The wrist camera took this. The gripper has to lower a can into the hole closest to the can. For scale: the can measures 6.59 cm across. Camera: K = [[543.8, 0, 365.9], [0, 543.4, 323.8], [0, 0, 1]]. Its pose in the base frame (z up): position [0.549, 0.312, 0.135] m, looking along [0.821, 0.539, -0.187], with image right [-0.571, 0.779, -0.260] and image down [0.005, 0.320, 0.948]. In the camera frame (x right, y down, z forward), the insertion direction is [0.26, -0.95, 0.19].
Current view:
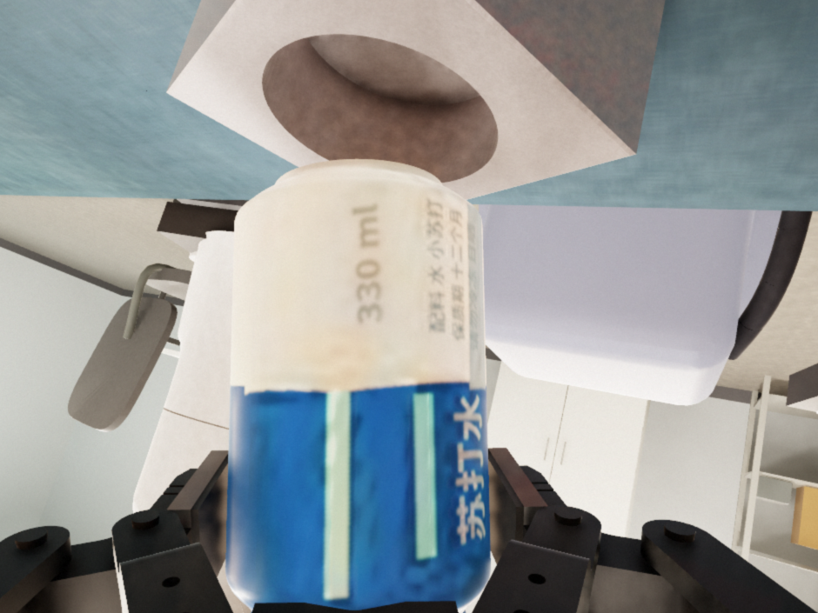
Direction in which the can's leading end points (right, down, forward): [0.00, -0.99, 0.11]

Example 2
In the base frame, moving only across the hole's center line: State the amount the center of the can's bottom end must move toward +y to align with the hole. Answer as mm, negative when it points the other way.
-0.4
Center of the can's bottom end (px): [358, 193]
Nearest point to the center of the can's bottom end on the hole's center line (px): [358, 192]
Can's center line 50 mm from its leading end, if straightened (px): [307, 368]
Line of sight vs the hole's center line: 59°

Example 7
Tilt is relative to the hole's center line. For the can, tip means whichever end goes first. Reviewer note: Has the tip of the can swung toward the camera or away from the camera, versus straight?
The tip has swung 3° toward the camera.
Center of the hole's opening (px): [378, 123]
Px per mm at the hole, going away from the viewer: 1.9
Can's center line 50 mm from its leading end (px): [358, 375]

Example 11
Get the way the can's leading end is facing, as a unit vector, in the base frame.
[0.08, -0.26, -0.96]

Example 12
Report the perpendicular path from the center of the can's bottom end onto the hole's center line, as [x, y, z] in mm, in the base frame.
[-0.4, -0.4, 0.0]

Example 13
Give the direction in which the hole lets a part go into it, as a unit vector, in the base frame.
[0.00, 0.00, -1.00]

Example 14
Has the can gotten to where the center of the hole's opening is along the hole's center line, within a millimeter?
No

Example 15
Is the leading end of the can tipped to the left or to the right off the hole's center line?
Left

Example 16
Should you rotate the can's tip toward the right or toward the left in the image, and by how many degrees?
Toward the right, 16°
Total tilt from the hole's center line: 16°
